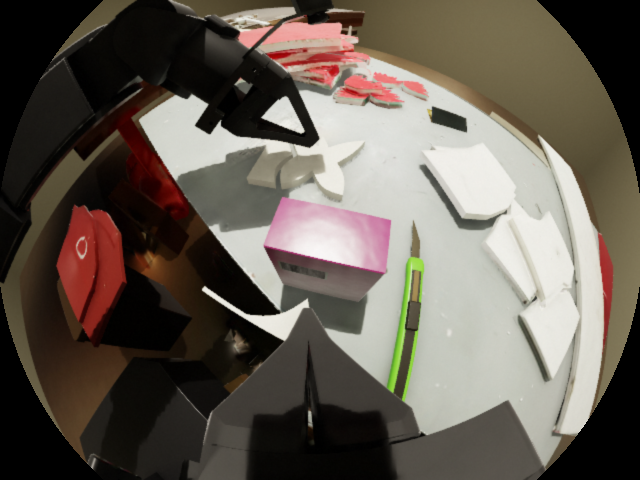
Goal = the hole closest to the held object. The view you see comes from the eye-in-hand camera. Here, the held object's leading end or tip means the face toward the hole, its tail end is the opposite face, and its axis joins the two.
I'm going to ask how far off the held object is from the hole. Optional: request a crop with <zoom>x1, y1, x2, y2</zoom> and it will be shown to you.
<zoom>250, 230, 380, 360</zoom>
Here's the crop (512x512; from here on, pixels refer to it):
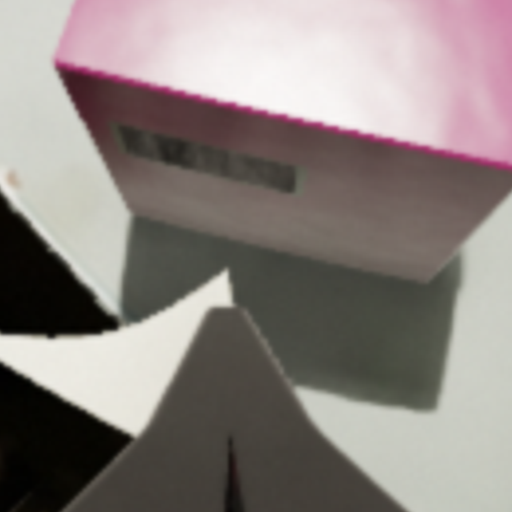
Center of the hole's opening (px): (207, 160)
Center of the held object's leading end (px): (227, 277)
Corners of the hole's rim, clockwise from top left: (116, 123), (297, 167), (293, 194), (128, 154)
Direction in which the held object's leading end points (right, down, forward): [0.43, -0.77, 0.46]
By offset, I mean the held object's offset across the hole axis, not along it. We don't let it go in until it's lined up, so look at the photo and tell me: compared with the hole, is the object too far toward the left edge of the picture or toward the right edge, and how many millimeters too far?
Toward the right edge, 7.1 mm
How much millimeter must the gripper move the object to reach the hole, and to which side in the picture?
7.1 mm to the left
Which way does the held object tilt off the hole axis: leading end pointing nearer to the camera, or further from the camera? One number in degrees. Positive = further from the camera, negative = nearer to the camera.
2
